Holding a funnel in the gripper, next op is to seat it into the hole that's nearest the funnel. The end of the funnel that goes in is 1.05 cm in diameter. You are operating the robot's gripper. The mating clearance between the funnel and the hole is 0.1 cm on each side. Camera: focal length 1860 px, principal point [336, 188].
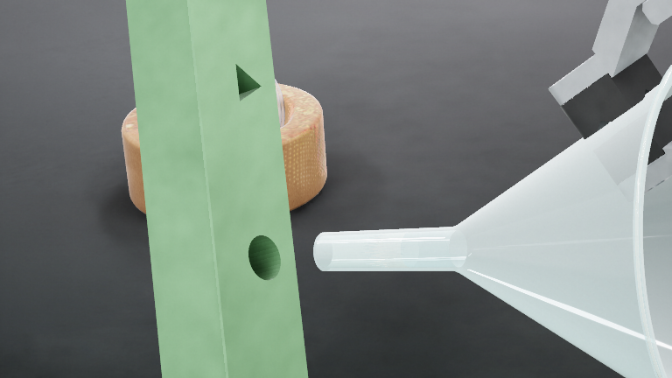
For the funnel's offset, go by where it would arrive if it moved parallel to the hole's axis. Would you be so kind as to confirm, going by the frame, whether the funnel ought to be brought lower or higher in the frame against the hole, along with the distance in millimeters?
Higher, 2.6 mm

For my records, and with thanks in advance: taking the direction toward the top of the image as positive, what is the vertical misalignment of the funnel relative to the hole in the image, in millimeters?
-2.6 mm

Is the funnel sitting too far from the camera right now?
No

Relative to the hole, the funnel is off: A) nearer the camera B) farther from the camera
A

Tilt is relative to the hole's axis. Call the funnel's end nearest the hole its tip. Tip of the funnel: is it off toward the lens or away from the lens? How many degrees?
Toward the lens, 6°

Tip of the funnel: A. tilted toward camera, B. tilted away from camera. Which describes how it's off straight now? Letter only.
A

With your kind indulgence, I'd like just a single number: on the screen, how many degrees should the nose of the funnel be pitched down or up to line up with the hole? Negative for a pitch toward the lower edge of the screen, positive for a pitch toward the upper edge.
-12°

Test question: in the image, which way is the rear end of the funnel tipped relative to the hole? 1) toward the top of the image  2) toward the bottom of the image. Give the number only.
2
